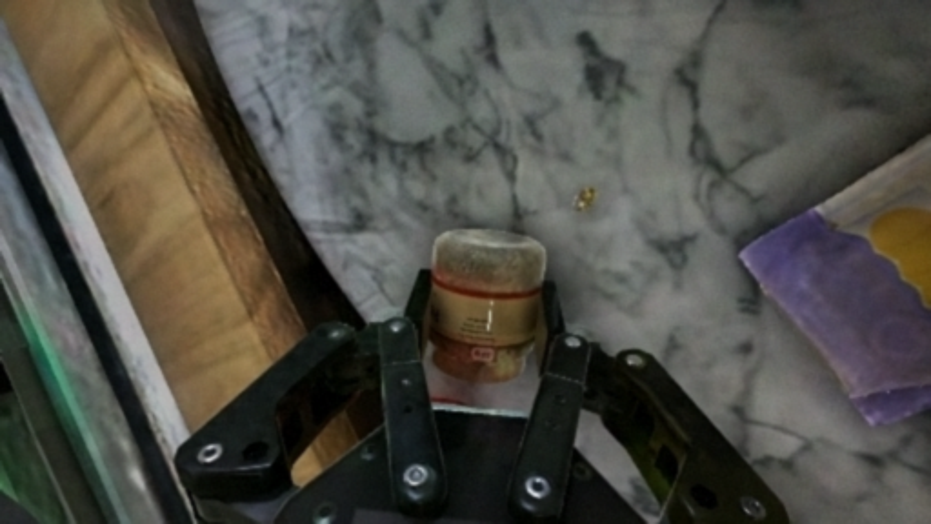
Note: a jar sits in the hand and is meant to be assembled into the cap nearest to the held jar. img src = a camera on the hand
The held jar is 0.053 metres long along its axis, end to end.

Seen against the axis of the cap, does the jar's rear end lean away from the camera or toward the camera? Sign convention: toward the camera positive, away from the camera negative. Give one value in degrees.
3
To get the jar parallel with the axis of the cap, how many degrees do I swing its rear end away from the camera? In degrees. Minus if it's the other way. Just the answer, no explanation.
3
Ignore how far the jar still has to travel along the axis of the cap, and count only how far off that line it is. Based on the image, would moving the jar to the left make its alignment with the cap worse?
No
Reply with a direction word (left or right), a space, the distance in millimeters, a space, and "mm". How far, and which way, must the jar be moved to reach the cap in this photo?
left 14.0 mm
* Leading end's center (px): [478, 359]
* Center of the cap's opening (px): [439, 421]
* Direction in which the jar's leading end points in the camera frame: [-0.09, 0.96, 0.25]
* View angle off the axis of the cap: 59°
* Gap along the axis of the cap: 32.9 mm
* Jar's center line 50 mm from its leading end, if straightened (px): [491, 244]
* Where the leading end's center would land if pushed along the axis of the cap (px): [470, 428]
